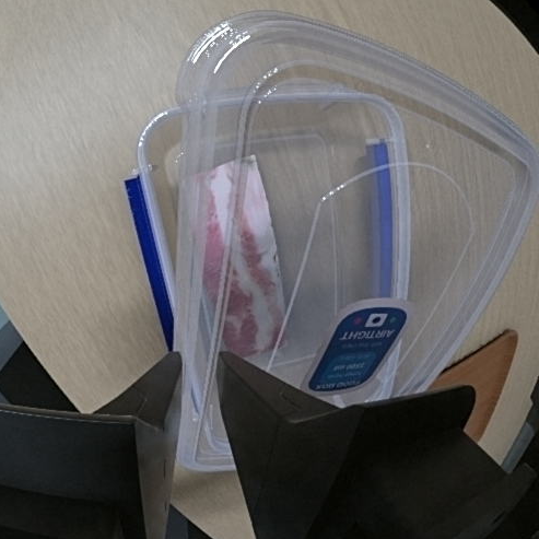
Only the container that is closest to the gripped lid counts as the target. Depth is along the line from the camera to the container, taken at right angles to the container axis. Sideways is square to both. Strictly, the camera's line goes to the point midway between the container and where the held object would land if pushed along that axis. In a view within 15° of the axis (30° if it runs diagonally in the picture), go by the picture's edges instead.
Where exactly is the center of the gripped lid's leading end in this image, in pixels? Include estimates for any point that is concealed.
[341, 334]

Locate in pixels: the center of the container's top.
[309, 306]

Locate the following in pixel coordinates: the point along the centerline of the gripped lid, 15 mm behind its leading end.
[355, 361]

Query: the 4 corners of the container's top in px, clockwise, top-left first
[128, 116], [399, 95], [387, 410], [212, 459]

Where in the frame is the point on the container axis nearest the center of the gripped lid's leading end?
[336, 336]

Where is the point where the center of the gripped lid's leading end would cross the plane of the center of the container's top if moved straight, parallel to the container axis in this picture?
[314, 304]

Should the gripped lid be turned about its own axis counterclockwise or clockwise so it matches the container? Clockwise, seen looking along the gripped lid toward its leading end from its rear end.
Counterclockwise

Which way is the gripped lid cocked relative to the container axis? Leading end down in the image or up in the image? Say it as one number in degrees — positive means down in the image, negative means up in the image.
-11

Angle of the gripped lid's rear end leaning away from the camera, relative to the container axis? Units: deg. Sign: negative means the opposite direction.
11

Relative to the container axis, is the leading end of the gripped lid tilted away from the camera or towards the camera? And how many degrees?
Towards, 11°

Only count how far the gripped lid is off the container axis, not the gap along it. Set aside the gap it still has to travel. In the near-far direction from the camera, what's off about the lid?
It's too far from the camera.

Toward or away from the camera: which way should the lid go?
Toward the camera
